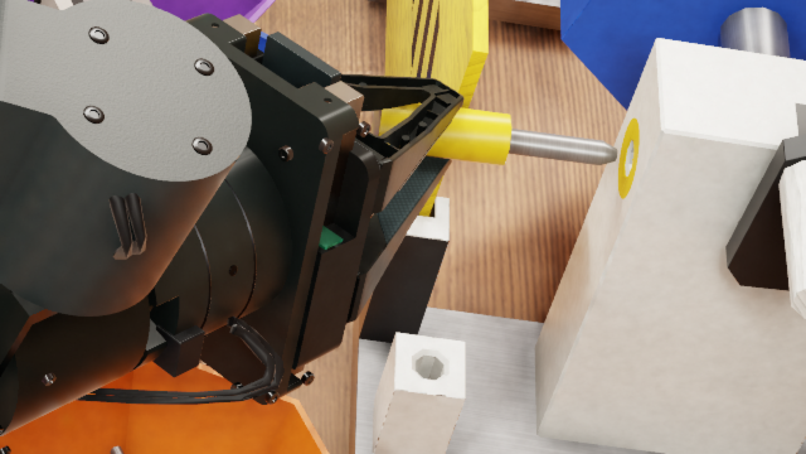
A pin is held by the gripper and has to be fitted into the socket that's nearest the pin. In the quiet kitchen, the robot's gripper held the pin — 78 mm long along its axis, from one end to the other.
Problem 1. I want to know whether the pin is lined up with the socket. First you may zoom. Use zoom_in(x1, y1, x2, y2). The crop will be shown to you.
zoom_in(510, 80, 660, 230)
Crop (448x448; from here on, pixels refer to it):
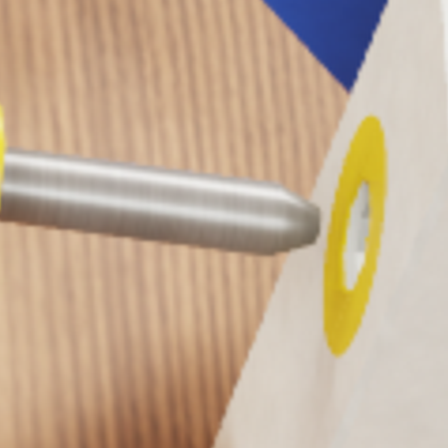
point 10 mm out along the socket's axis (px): (263, 222)
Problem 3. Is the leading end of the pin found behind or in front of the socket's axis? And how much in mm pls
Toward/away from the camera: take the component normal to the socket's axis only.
behind, 2 mm
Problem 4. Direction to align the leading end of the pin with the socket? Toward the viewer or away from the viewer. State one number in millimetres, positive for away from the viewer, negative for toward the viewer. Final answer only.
-2
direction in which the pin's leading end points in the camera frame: [0.98, 0.12, 0.17]
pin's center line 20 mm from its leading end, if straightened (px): (134, 199)
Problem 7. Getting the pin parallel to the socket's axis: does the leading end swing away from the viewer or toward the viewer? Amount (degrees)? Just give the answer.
toward, 2 deg
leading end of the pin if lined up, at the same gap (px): (320, 230)
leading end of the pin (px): (317, 225)
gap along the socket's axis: 4 mm
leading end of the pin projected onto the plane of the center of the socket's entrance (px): (350, 230)
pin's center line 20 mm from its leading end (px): (135, 201)
